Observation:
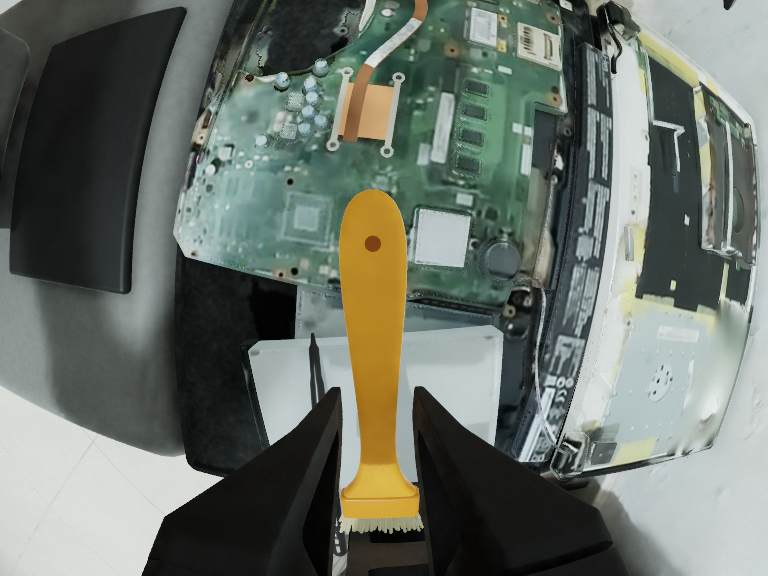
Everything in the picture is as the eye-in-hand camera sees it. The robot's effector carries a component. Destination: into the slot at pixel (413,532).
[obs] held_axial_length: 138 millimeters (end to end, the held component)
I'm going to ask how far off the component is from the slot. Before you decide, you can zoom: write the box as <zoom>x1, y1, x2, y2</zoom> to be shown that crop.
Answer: <zoom>170, 140, 590, 560</zoom>
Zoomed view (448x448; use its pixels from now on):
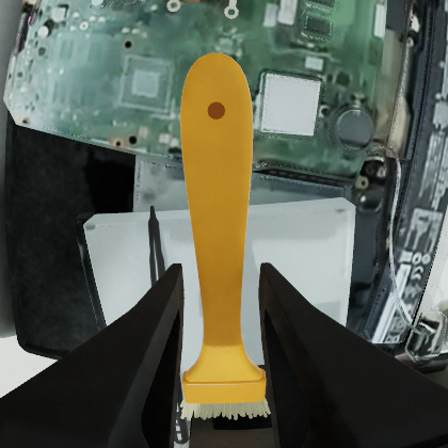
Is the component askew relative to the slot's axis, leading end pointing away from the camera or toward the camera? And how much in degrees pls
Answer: 7° away
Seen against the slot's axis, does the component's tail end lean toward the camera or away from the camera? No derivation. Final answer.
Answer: Toward
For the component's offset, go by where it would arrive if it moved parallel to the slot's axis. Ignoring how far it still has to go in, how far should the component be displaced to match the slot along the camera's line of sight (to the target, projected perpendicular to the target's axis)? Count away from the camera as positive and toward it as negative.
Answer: -1.5 mm
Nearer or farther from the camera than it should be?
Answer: farther
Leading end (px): x=225, y=413
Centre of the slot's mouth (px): x=259, y=419
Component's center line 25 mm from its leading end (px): x=224, y=377
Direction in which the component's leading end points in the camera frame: [0.01, 0.97, 0.24]
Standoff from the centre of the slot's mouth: 3.5 mm
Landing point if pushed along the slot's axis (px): x=225, y=418
